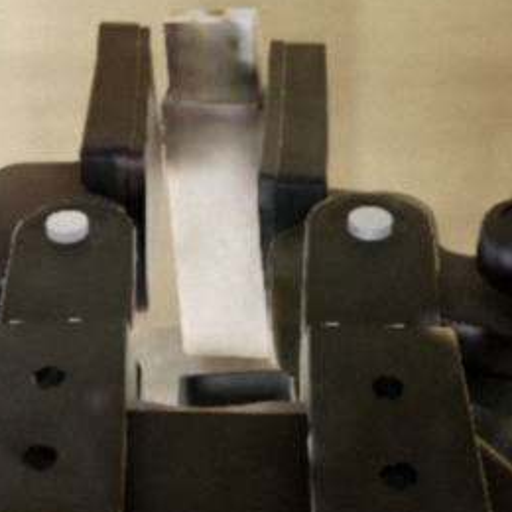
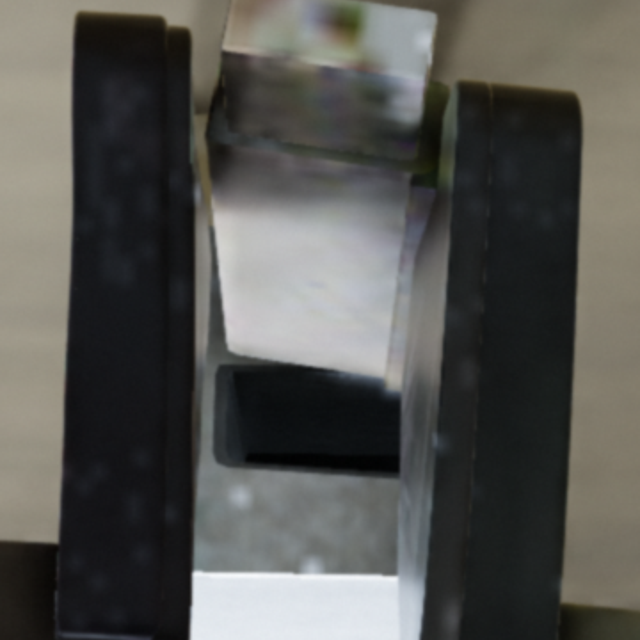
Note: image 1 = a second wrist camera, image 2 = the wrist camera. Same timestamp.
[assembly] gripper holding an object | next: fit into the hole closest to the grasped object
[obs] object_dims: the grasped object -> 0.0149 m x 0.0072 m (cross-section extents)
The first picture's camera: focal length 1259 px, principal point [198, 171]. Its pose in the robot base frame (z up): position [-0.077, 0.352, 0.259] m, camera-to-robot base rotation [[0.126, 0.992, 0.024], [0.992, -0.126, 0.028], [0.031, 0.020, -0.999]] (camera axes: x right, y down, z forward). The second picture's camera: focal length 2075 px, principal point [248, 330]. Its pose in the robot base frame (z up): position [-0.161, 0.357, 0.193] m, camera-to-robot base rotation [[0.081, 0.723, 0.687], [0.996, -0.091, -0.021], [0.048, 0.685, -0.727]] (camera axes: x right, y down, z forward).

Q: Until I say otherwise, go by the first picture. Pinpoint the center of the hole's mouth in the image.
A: [239, 392]
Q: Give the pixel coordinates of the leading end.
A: [235, 348]
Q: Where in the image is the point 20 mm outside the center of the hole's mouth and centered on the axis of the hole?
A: [228, 282]
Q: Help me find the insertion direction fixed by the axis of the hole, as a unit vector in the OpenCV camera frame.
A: [0.09, 0.85, 0.51]
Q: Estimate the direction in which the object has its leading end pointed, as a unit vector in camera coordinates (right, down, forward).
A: [0.07, 0.87, 0.49]
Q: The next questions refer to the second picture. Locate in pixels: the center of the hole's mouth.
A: [325, 421]
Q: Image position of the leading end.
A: [322, 336]
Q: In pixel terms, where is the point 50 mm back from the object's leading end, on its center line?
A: [331, 59]
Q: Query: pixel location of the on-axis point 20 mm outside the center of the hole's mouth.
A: [321, 352]
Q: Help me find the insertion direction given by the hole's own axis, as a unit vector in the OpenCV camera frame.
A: [0.05, 0.29, 0.96]
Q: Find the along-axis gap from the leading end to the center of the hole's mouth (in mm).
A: 3.3 mm
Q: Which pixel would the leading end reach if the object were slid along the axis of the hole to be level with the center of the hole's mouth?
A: [322, 348]
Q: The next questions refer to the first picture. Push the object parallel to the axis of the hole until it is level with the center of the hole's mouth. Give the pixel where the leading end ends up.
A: [237, 365]
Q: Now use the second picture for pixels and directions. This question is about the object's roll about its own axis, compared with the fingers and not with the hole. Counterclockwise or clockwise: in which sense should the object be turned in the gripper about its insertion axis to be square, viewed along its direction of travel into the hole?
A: Counterclockwise
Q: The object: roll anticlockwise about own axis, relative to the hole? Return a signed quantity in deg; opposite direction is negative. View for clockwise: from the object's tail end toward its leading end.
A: -8.4
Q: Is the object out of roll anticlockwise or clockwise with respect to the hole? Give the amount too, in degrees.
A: clockwise, 8.4°
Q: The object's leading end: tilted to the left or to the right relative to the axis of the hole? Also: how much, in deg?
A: left, 1.4°
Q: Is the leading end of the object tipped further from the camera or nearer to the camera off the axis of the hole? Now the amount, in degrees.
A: nearer, 1.9°
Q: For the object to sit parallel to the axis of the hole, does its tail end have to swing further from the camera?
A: no
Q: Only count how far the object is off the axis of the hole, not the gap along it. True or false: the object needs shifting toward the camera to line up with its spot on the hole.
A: True
